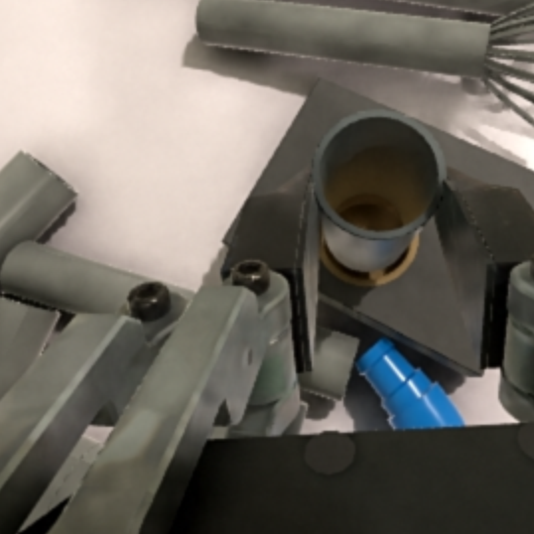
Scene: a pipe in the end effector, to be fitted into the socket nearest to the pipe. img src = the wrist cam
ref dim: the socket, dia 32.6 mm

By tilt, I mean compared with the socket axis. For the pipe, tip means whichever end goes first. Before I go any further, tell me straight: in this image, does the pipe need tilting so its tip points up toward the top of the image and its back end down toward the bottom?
No

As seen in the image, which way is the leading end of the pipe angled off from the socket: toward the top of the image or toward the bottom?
top

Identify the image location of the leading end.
(366, 229)

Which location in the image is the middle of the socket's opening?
(366, 234)

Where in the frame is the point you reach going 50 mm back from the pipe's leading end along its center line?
(373, 196)

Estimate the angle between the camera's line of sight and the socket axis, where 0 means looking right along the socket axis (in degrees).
14 degrees

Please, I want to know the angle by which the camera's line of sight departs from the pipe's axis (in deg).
10 degrees

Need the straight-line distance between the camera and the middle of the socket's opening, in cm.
19.4 cm

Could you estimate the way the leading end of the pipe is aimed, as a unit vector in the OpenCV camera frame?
[0.01, 0.24, 0.97]

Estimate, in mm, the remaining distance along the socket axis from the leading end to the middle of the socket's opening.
Hard to tell from nearly end-on: about 2 to 23 mm. A look from the side would help.

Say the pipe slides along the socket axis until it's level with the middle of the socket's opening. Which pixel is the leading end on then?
(366, 234)
